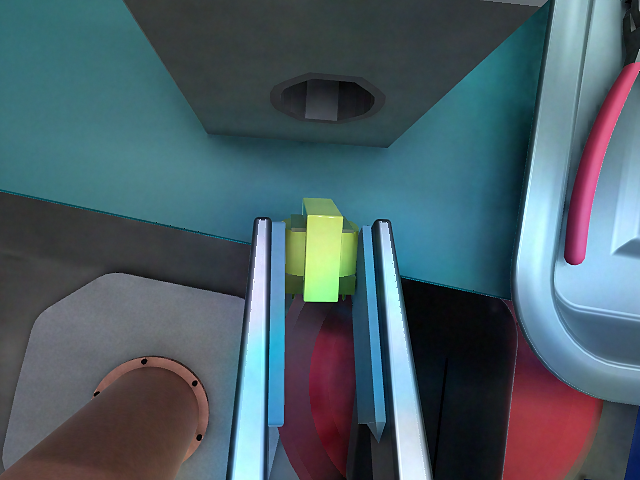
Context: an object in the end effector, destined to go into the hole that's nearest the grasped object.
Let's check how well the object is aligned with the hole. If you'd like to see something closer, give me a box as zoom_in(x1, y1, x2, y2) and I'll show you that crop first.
zoom_in(160, 0, 500, 340)
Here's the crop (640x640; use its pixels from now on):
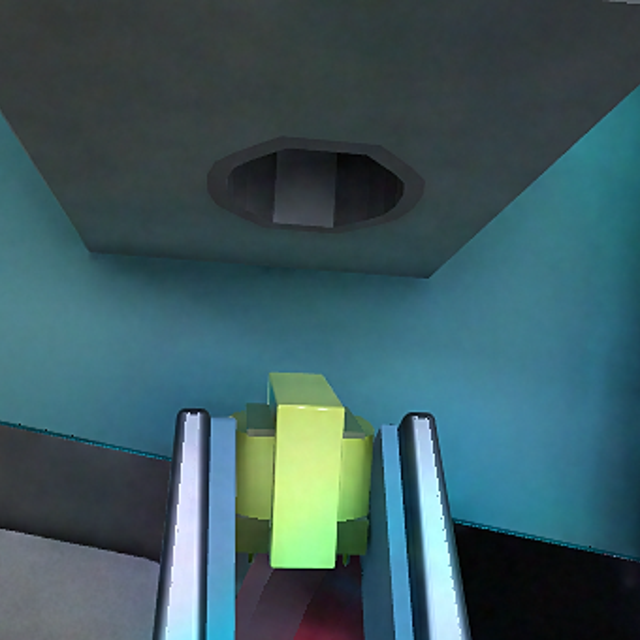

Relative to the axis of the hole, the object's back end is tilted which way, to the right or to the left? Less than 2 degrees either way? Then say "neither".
neither

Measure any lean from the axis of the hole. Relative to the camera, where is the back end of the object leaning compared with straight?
Away from the camera

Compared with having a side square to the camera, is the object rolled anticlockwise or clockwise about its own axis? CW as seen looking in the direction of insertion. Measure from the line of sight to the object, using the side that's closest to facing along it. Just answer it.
Clockwise

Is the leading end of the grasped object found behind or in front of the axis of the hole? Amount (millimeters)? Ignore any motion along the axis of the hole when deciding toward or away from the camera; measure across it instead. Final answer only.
Behind, 2.4 mm
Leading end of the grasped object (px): (302, 387)
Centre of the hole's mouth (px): (313, 193)
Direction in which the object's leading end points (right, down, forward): [0.05, -0.97, -0.24]

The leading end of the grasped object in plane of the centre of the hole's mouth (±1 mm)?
No
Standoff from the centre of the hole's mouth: 24.9 mm
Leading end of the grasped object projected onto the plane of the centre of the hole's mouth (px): (313, 199)
